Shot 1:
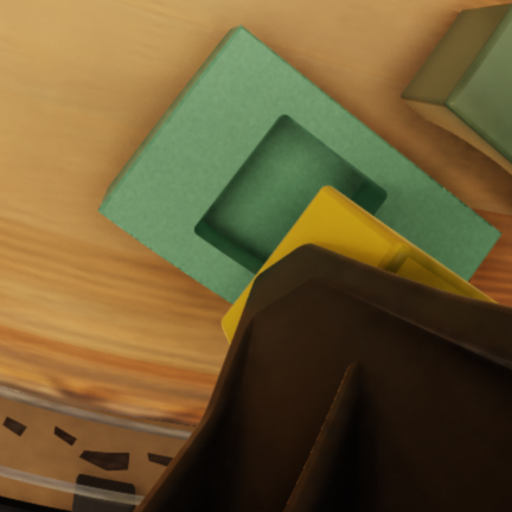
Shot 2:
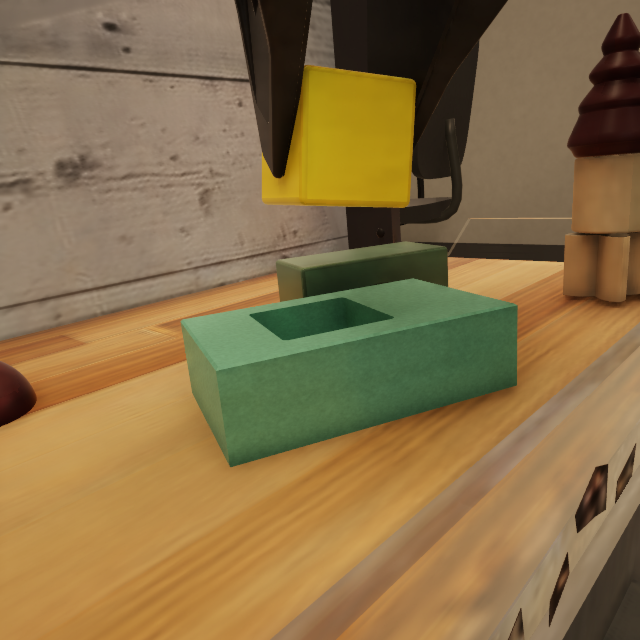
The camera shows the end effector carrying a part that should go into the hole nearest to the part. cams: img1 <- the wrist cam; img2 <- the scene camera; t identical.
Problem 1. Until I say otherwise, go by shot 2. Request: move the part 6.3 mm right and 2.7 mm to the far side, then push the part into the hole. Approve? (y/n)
No. That move goes the wrong way. Swing the part's rear end 6 deg left and 3 deg to the near side, pivoting on its leading end. Move the part 6.3 mm left and 2.7 mm to the far side. Then slide it straight in.
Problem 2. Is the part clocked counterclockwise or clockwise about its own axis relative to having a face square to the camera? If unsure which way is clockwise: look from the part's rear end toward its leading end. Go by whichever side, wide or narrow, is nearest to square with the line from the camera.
Counterclockwise
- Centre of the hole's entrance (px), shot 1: (293, 213)
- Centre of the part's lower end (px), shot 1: (332, 291)
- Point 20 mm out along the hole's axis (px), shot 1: (315, 239)
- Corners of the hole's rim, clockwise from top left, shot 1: (283, 111), (389, 193), (303, 306), (191, 231)
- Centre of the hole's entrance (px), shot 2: (317, 316)
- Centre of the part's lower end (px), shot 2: (331, 206)
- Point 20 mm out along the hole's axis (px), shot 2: (310, 243)
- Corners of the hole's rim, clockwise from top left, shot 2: (247, 314), (343, 296), (396, 317), (283, 341)
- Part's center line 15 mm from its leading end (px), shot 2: (333, 144)
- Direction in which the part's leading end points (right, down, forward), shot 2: [-0.02, 0.98, 0.21]
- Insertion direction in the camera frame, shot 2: [0.09, 0.96, 0.26]
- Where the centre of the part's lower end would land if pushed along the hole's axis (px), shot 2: (340, 316)
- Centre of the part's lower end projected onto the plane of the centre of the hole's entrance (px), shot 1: (296, 242)
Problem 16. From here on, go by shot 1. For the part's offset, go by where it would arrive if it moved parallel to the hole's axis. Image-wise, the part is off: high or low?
Low
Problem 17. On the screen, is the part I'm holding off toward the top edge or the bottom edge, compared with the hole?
bottom
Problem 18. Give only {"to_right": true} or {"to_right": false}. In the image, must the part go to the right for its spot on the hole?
{"to_right": false}
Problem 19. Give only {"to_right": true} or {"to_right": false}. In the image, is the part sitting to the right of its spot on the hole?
{"to_right": true}
